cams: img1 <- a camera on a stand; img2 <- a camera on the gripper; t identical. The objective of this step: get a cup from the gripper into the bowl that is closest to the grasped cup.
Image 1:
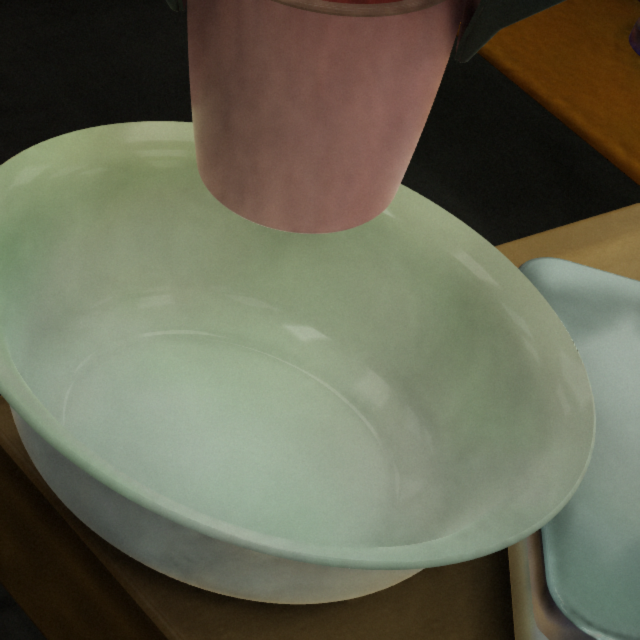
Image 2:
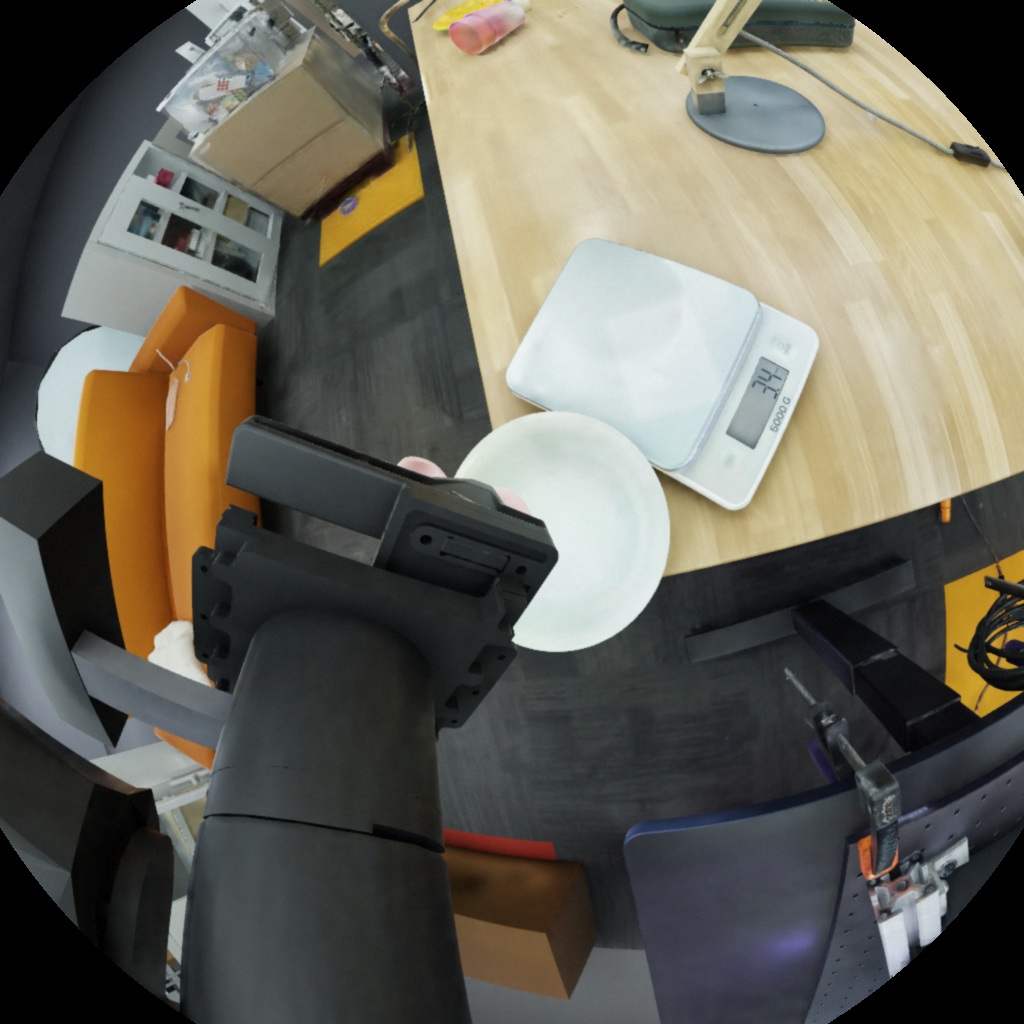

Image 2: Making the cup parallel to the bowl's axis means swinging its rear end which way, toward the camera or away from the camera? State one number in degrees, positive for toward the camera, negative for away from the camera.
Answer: +2

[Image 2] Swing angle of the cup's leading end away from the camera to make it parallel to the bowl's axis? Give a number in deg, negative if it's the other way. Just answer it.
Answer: +2

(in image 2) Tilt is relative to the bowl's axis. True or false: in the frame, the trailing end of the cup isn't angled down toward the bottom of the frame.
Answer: False

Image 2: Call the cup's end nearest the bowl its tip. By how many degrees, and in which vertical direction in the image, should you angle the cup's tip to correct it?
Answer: 11° down

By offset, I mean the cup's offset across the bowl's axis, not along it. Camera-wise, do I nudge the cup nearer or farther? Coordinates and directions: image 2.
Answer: nearer

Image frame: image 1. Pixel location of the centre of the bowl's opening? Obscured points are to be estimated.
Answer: (284, 316)

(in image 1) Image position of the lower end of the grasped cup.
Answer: (297, 173)

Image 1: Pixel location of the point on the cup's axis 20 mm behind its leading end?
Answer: (308, 103)

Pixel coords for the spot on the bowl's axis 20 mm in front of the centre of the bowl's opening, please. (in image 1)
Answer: (310, 251)

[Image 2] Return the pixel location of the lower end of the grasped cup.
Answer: (499, 526)

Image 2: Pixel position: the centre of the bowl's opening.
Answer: (545, 532)

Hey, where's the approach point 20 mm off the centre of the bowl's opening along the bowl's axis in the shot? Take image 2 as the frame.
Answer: (533, 532)

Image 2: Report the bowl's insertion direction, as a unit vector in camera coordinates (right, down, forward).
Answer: [0.41, 0.02, 0.91]

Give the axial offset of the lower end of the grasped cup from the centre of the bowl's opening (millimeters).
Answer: 27.7

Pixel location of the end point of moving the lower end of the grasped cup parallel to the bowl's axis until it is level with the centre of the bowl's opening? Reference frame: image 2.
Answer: (517, 525)

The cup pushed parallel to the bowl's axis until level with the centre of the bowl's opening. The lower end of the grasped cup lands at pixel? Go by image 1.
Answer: (262, 264)

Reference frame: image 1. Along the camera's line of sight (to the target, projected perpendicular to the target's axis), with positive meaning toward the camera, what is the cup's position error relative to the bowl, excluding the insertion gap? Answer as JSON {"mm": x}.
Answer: {"mm": -17.2}

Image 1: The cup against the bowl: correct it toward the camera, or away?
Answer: toward the camera
